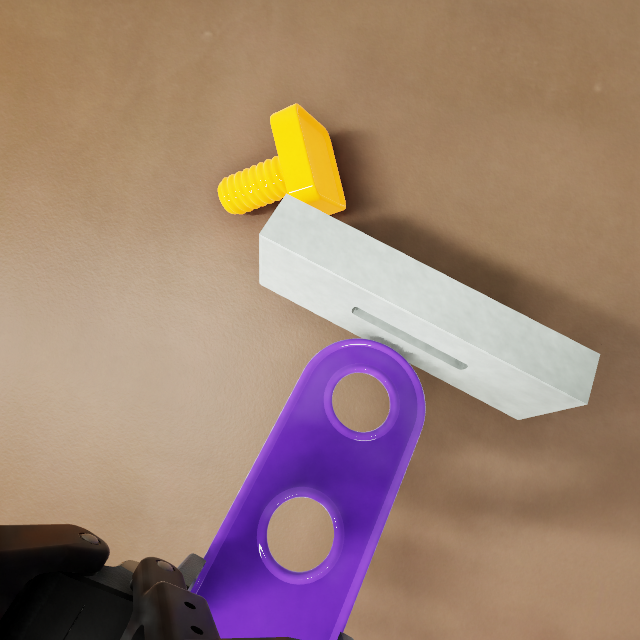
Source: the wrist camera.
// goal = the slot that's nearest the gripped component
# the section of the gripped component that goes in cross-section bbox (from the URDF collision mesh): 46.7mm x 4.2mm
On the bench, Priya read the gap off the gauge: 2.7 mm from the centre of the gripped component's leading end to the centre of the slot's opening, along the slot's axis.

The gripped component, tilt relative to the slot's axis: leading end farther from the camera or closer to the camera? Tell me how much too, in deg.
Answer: 0.6° farther
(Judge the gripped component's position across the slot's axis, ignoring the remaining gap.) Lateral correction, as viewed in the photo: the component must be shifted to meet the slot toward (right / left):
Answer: Right
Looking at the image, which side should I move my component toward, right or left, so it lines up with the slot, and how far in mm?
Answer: Right, 6.5 mm
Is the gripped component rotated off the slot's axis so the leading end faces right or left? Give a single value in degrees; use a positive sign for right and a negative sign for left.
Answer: -0.2
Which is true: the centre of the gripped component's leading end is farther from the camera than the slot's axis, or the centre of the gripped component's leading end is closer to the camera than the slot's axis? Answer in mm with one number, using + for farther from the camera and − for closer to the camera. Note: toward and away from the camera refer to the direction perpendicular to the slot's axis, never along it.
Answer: 10.2
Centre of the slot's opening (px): [408, 338]
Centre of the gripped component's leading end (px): [387, 346]
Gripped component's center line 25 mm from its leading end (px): [362, 399]
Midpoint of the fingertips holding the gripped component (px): [257, 623]
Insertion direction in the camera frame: [0.45, -0.82, 0.36]
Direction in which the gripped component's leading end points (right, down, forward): [0.45, -0.81, 0.37]
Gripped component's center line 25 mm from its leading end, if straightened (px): [362, 399]
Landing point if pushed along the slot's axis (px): [389, 341]
